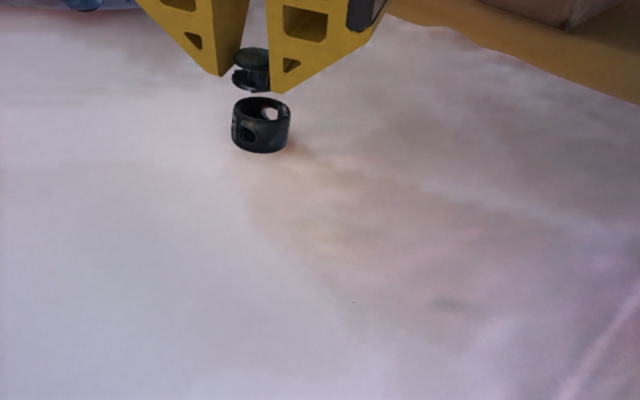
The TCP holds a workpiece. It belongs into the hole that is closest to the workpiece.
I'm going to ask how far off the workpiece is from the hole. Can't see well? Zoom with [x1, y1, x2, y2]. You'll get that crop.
[180, 30, 290, 140]
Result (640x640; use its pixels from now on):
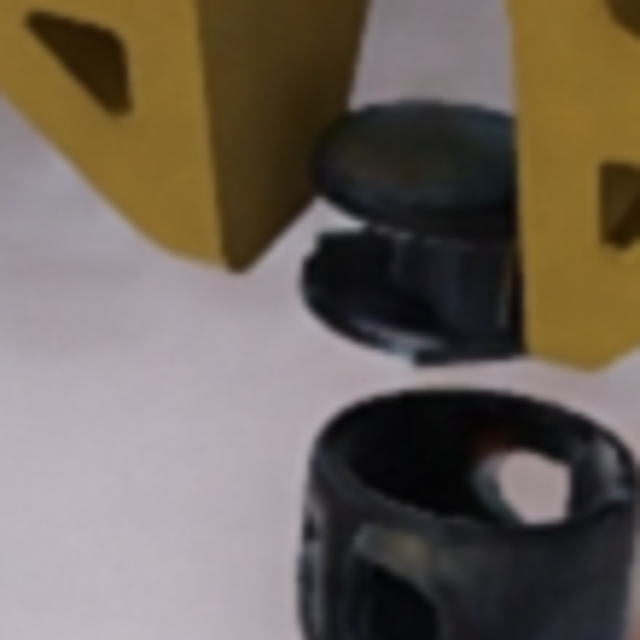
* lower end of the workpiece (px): [436, 302]
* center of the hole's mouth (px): [479, 457]
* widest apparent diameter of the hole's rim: 279 px
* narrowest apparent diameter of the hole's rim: 122 px
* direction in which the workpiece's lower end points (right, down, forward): [-0.13, 0.81, 0.57]
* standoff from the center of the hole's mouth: 6 mm
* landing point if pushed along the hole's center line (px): [426, 421]

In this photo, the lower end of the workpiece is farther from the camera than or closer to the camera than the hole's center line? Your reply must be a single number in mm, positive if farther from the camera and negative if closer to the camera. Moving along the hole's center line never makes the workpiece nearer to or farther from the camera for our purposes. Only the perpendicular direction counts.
3

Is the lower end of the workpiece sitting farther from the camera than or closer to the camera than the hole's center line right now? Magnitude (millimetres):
3 mm farther

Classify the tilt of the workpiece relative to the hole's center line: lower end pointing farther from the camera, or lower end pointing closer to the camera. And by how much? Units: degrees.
1° farther
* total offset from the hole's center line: 4 mm
